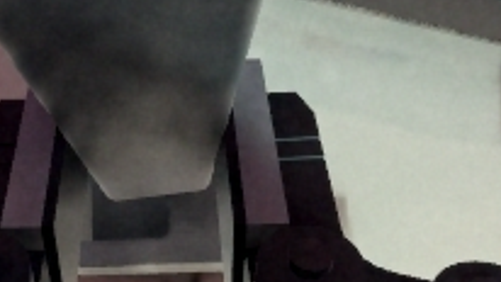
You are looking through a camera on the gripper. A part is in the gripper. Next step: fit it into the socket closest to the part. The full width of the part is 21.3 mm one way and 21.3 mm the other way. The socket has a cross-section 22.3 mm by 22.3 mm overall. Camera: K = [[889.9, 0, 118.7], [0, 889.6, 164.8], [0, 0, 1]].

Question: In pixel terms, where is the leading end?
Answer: x=152, y=144
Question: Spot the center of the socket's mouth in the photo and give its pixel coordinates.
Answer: x=116, y=187
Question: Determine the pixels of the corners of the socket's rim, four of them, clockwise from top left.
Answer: x=63, y=139, x=166, y=133, x=169, y=238, x=65, y=242
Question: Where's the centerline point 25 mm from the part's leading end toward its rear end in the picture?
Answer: x=148, y=120
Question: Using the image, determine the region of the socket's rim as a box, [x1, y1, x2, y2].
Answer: [63, 133, 169, 242]
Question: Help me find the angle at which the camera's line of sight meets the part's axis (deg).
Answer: 10
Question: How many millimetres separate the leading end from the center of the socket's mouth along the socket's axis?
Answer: Hard to tell when looking along the axis: probably 4 to 24 mm. A look from the side would help.
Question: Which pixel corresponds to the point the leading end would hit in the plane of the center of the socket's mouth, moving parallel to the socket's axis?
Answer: x=157, y=151
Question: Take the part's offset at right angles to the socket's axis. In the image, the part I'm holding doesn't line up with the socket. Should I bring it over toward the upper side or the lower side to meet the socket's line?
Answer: lower
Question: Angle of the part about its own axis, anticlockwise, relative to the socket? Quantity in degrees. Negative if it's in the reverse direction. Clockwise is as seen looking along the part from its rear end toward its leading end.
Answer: +5
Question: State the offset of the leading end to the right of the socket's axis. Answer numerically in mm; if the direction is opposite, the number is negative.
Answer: +9.0
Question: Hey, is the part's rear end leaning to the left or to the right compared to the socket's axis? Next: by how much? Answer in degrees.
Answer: 5 degrees right
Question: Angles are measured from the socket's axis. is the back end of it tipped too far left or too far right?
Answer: right
